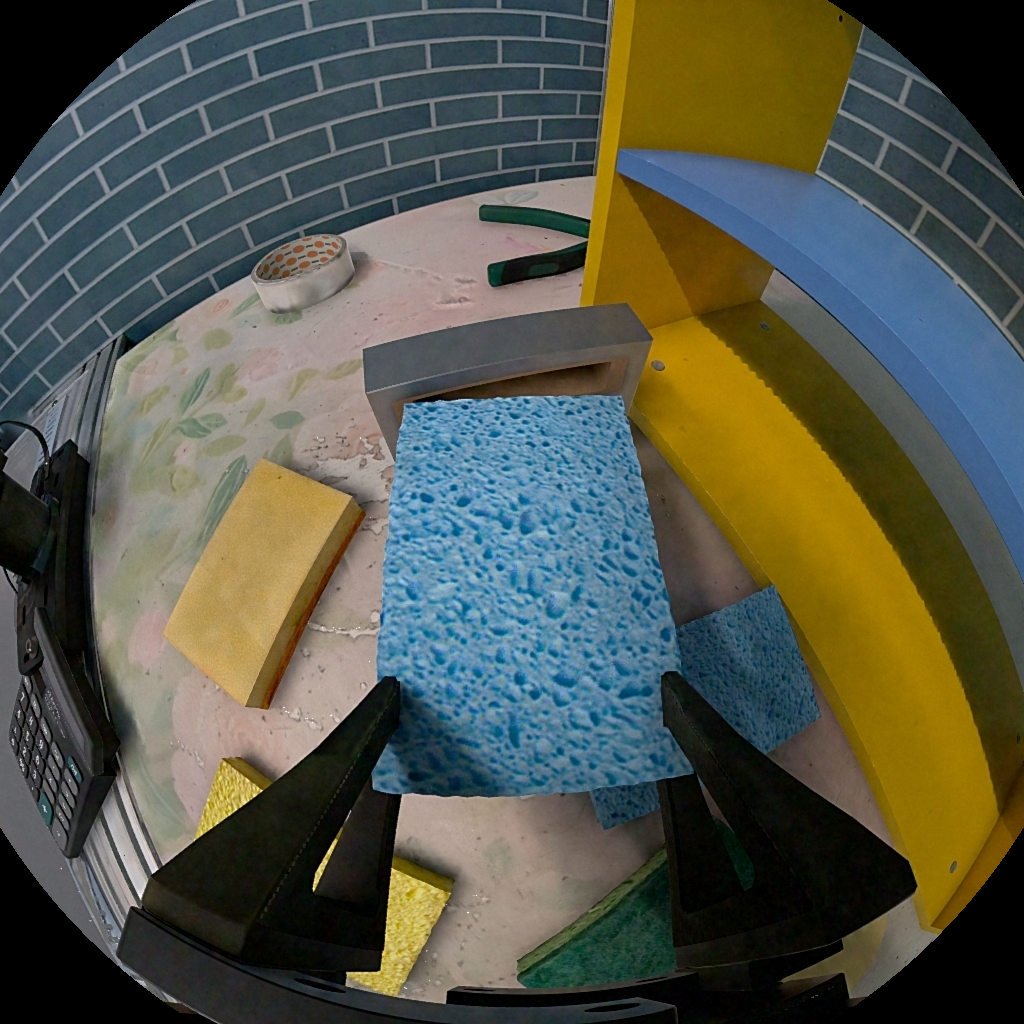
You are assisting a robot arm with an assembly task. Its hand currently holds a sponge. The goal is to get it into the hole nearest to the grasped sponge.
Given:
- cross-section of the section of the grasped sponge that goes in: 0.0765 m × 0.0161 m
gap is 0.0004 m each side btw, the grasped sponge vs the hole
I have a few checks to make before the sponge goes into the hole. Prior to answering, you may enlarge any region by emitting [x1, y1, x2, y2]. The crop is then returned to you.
[260, 340, 860, 940]
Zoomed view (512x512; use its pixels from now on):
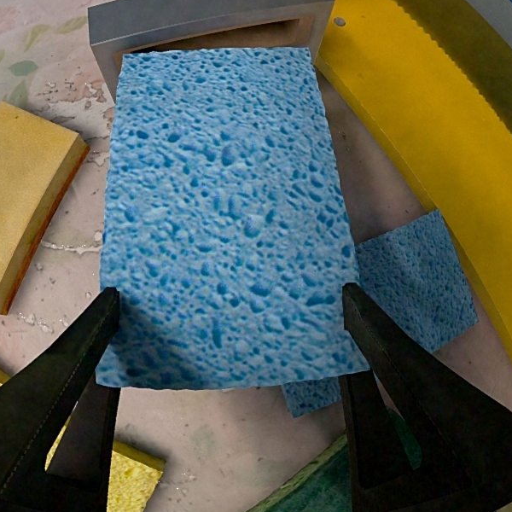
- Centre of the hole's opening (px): [218, 44]
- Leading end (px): [216, 60]
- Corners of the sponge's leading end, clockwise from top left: [122, 53], [308, 45], [302, 70], [130, 79]
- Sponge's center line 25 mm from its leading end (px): [219, 108]
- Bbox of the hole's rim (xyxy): [129, 18, 300, 75]
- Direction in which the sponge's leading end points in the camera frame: [-0.04, -0.87, 0.50]
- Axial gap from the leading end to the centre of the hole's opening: 12 mm
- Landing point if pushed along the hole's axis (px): [208, 41]
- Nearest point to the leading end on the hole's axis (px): [226, 64]
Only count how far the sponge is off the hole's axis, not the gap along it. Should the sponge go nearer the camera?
No
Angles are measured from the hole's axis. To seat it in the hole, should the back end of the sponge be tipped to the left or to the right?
right
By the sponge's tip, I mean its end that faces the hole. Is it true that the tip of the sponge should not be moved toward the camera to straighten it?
No
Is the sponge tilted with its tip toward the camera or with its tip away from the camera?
It's tilted 7° with its tip away from the camera.
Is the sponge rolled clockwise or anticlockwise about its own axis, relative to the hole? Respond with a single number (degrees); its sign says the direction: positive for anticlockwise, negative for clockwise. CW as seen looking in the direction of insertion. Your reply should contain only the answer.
1
